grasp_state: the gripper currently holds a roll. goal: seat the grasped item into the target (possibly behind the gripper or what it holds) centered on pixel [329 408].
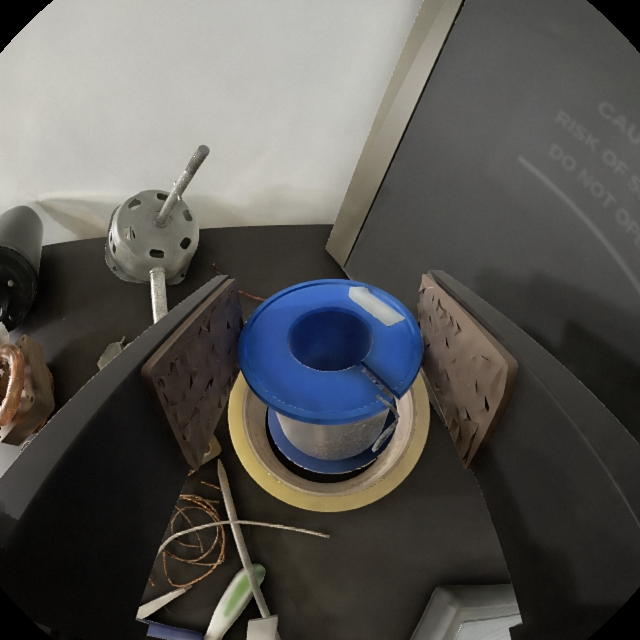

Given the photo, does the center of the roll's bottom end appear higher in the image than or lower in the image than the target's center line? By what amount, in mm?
5.1 mm lower
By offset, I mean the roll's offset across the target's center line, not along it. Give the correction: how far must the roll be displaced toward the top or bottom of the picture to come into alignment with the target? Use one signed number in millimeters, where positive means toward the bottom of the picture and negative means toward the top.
-5.1 mm
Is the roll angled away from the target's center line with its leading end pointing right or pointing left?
Right
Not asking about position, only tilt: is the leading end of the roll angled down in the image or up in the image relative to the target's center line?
Down
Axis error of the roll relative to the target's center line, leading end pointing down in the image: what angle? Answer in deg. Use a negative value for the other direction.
19
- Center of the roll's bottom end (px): (332, 412)
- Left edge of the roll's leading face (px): (269, 412)
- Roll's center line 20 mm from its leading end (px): (331, 384)
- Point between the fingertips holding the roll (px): (329, 315)
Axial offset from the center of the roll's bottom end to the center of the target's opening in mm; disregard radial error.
Can't tell exactly from nearly end-on: roughly 15 to 30 mm. A side view would settle it.
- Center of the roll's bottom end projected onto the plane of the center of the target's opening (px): (331, 419)
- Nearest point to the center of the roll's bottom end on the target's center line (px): (330, 399)
